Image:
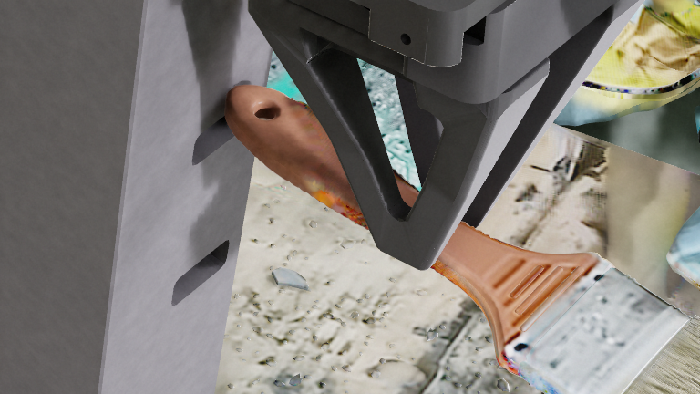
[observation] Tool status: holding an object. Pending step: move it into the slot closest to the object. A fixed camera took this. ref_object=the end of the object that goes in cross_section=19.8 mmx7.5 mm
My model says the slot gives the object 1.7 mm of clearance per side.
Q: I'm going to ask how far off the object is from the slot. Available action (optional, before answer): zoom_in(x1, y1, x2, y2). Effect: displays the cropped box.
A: zoom_in(120, 0, 370, 250)
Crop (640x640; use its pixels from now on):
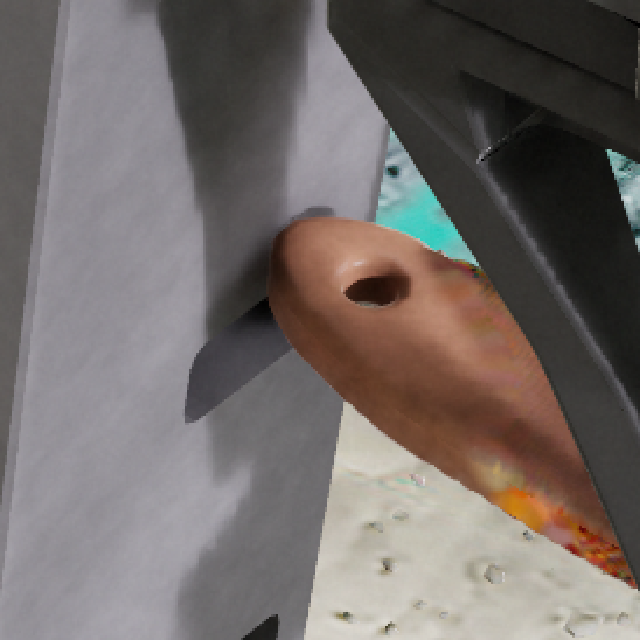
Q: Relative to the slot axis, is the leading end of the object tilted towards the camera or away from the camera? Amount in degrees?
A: Towards, 0.9 deg
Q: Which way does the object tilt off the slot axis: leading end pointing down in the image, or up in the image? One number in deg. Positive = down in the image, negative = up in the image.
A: -0.7
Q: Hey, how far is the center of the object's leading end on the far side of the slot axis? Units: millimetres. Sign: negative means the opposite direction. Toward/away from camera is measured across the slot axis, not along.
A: -8.6
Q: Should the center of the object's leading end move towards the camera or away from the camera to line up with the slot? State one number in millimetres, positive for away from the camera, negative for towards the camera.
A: 8.6
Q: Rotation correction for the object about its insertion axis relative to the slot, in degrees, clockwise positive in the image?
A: +5.1
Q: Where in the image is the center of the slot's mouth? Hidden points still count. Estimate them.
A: (262, 336)
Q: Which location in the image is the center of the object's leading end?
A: (279, 246)
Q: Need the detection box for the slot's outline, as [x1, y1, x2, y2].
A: [183, 248, 339, 423]
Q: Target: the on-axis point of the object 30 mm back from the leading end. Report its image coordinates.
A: (523, 407)
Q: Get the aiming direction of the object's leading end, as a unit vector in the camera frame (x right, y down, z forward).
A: [-0.79, -0.52, 0.33]
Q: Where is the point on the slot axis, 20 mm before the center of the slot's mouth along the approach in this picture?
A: (422, 439)
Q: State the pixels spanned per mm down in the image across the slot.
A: 10.3
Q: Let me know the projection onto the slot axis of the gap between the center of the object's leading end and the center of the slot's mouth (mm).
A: 0.2 mm
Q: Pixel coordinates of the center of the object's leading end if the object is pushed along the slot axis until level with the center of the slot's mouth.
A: (277, 245)
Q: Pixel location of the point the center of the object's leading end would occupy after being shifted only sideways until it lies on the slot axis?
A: (264, 337)
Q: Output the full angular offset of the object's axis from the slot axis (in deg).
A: 1.1 deg
